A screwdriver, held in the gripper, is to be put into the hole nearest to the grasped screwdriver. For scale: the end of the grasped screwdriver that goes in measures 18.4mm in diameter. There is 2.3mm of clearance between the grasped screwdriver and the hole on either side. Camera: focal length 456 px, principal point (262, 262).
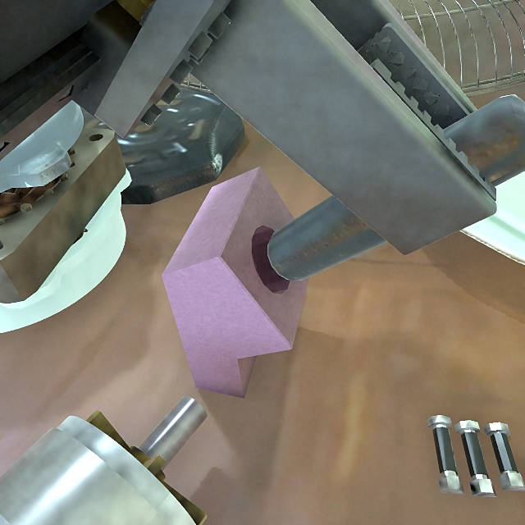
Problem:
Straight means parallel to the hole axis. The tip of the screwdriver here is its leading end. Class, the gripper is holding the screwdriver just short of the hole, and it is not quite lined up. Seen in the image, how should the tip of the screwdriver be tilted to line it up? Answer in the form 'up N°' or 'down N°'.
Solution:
up 9°
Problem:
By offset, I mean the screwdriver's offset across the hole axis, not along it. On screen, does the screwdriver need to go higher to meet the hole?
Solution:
Yes
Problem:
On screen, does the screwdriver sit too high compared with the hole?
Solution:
No
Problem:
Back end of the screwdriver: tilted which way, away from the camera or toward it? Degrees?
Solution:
Toward the camera, 15°
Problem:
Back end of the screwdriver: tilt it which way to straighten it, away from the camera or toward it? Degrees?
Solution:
Away from the camera, 15°
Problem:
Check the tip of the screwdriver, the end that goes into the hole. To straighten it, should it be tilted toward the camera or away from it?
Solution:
Toward the camera
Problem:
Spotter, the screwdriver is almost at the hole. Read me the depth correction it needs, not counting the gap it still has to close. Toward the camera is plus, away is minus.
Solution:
+4.3 mm
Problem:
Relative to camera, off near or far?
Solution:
Far
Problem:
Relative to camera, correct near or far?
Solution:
Near
